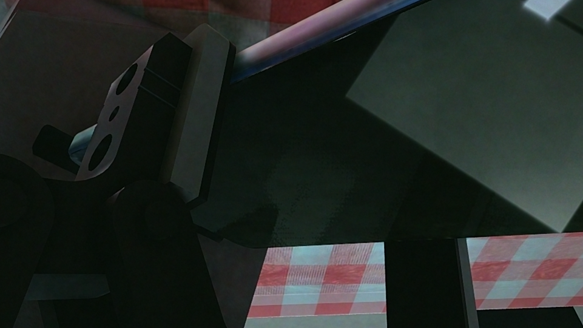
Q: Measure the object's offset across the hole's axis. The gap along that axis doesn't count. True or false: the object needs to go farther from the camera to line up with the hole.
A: False
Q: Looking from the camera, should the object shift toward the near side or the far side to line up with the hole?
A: Near side
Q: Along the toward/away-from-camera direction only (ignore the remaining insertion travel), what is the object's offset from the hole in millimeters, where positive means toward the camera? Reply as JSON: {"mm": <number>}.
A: {"mm": -0.6}
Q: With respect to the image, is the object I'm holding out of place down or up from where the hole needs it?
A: down
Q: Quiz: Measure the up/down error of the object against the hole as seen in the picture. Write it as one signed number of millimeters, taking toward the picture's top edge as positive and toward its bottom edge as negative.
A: -5.5 mm
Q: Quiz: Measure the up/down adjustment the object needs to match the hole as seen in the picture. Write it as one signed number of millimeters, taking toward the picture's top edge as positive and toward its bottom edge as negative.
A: +5.5 mm
